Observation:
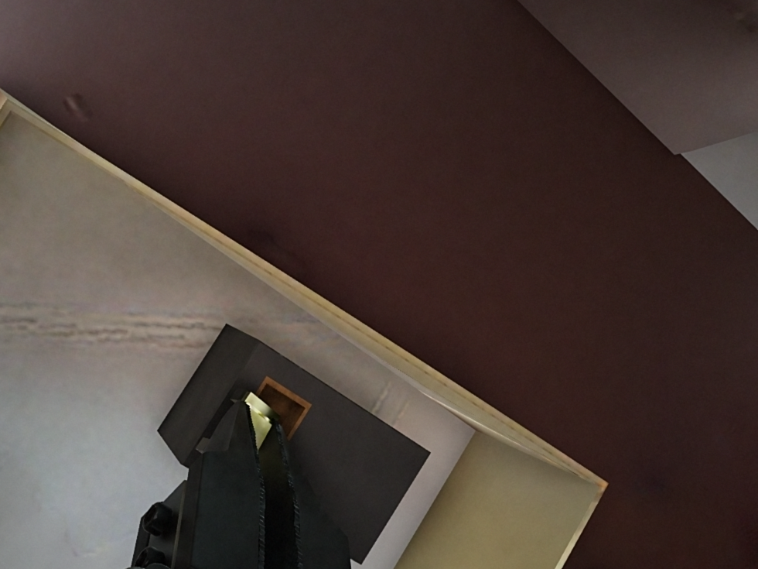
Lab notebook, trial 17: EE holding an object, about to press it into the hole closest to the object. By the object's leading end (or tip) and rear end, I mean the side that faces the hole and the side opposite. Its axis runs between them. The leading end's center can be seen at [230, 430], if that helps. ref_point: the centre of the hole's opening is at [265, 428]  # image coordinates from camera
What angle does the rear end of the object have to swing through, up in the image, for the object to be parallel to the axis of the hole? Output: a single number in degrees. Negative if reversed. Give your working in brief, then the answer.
Leading end at [230, 430]
10 mm back along its center line: [248, 435]
If it were straight, that would be at [243, 442]
The difference has a component of 7.1 px up in the image
At about 4.51 px/mm, that's 7.1 / 4.51 = 1.6 mm
Its rear end leans asin(1.6 / 10) = 9° that way, so its leading end points down in the image
Answer: -9

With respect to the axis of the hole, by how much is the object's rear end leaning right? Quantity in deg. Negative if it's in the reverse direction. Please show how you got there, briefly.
Leading end at [230, 430]
10 mm back along its center line: [248, 435]
If it were straight, that would be at [243, 442]
The difference has a component of 5.3 px right
At about 4.48 px/mm, that's 5.3 / 4.48 = 1.2 mm
Its rear end leans asin(1.2 / 10) = 7° that way, so its leading end points left
Answer: +7

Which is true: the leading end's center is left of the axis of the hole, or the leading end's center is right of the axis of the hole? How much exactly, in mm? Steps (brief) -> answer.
Leading end at [230, 430], hole at [265, 428]
Gap along the axis ≈ 1.6 mm
Pushed straight in, it lands at [228, 428]
Its miss has a component of 37.2 px left
Scale that way ≈ 4.18 px/mm
Offset = 37.2 / 4.18 = 8.9 mm
Answer: left, 8.9 mm

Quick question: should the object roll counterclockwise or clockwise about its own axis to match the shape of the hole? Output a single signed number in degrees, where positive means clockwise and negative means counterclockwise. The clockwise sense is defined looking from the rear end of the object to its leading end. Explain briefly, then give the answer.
Across its leading end, its midline runs from [212, 456] to [248, 404]
Matched to the hole, that would run from [215, 458] to [245, 402]
So it's rolled about 7° clockwise
Answer: -7
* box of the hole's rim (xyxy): [225, 383, 305, 472]
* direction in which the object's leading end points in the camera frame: [-0.42, 0.00, 0.91]
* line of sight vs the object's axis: 23°
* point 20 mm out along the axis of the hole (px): [296, 453]
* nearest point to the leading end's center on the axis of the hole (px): [268, 429]
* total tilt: 11°
